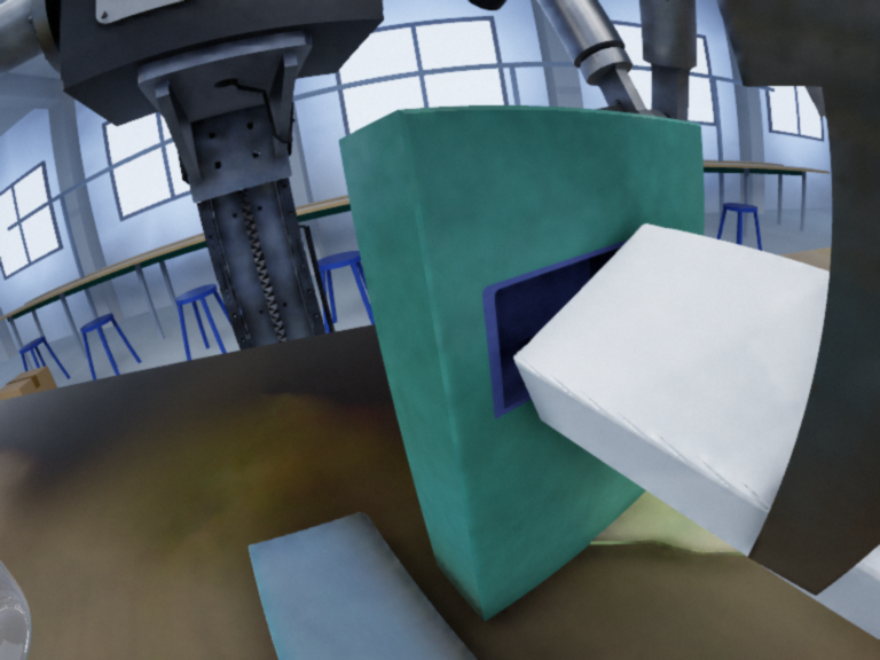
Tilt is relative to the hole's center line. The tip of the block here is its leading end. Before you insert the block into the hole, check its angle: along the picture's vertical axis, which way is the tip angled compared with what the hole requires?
Up
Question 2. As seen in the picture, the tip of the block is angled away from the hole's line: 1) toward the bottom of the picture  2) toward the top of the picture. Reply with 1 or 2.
2
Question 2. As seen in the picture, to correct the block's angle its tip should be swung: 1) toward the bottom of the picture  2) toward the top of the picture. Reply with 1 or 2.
1
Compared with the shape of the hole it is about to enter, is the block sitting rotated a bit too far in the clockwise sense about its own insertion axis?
No
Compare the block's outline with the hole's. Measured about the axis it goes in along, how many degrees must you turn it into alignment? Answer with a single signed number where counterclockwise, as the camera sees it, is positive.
-22 degrees
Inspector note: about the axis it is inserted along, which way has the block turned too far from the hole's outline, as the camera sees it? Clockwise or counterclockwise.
counterclockwise
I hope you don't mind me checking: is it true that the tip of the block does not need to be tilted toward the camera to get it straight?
Yes
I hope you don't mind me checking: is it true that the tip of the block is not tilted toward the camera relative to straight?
No
